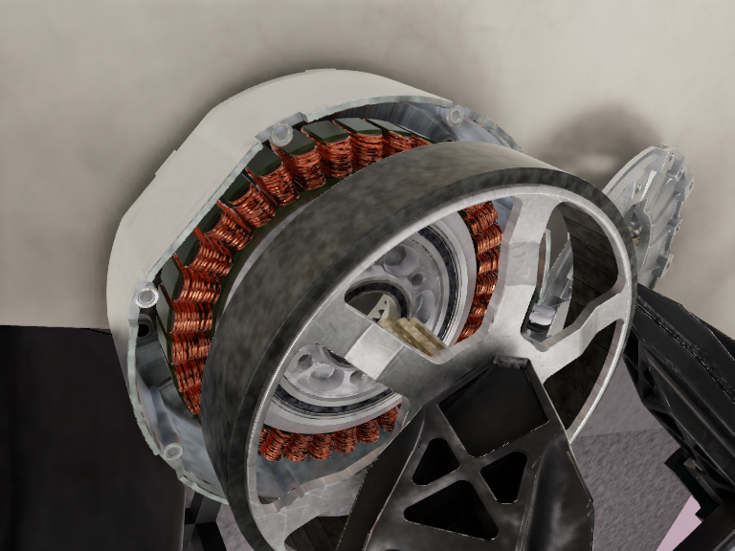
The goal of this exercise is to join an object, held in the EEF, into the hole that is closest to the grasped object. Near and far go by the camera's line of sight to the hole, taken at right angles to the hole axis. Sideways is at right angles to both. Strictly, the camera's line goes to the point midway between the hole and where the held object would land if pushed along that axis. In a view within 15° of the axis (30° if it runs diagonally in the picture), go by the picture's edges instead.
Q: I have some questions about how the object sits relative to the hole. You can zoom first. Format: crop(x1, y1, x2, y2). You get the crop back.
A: crop(300, 270, 480, 450)
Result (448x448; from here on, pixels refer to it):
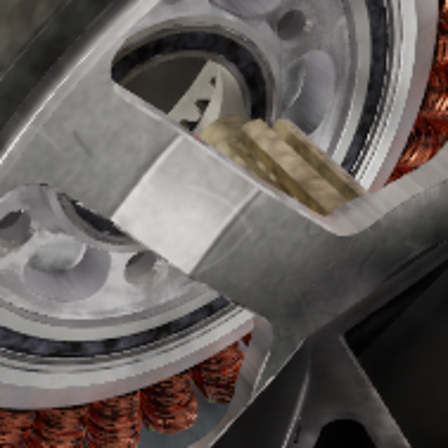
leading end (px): (224, 144)
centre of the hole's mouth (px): (168, 137)
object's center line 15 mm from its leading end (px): (324, 244)
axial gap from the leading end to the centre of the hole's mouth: 2.0 mm
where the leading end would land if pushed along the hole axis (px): (212, 132)

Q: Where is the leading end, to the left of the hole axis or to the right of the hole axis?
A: right

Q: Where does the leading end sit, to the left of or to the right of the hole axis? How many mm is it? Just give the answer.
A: 2.9 mm right

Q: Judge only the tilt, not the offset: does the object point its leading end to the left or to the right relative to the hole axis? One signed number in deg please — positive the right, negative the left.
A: 0

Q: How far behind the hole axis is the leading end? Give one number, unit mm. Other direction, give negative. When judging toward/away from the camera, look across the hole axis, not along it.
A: 3.3

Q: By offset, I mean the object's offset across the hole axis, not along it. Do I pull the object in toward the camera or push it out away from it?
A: Pull it in toward the camera, 3.3 mm.
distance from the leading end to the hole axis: 4.4 mm
